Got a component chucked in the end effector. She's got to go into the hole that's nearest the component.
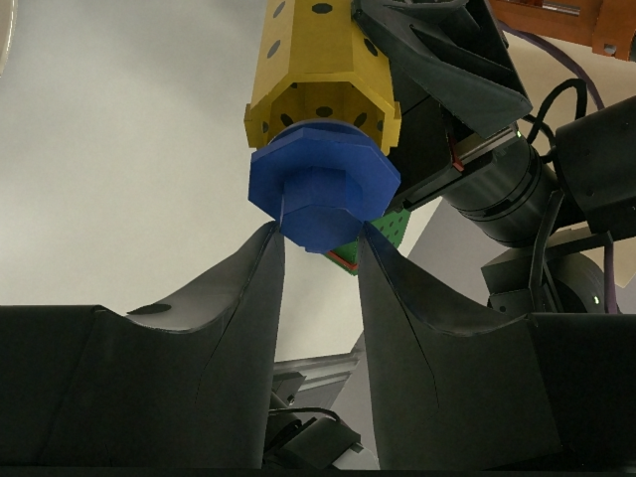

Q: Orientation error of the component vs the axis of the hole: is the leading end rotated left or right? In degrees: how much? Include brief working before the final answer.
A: Leading end at (322,156)
20 mm back along its center line: (321,204)
If it were straight, that would be at (321,201)
The difference has a component of 0.4 px left
At about 3.22 px/mm, that's 0.4 / 3.22 = 0.1 mm
Its rear end leans asin(0.1 / 20) = 0° that way
Answer: 0 degrees

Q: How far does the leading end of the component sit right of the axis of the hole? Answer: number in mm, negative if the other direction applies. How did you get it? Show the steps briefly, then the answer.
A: Leading end at (322,156), hole at (322,134)
Gap along the axis ≈ 5.0 mm
Pushed straight in, it lands at (322,145)
Its miss has a component of 0.5 px right
Scale that way ≈ 2.96 px/mm
Offset = 0.5 / 2.96 = 0.2 mm
Answer: 0.2

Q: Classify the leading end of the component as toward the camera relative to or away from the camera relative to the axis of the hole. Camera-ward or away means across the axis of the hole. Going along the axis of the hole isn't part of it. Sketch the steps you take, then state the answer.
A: Leading end at (322,156), hole at (322,134)
Gap along the axis ≈ 5.0 mm
Pushed straight in, it lands at (322,145)
Its miss has a component of 11.4 px away from the camera
Scale that way ≈ 2.27 px/mm
Offset = 11.4 / 2.27 = 5.0 mm
Answer: Away

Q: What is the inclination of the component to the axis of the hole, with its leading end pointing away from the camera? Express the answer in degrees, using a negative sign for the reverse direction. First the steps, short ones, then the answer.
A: If it were straight, the component would be seen about 44° from end-on
It's seen about 48° from end-on
Its rear end leans 48 - 44 = 4° away from the camera, so its leading end points toward the camera
Answer: -4

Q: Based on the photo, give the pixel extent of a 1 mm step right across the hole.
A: 3.0

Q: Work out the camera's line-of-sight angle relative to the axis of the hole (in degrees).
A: 41 degrees

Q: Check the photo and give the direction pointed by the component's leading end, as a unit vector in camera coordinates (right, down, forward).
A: [0.02, -0.86, 0.52]
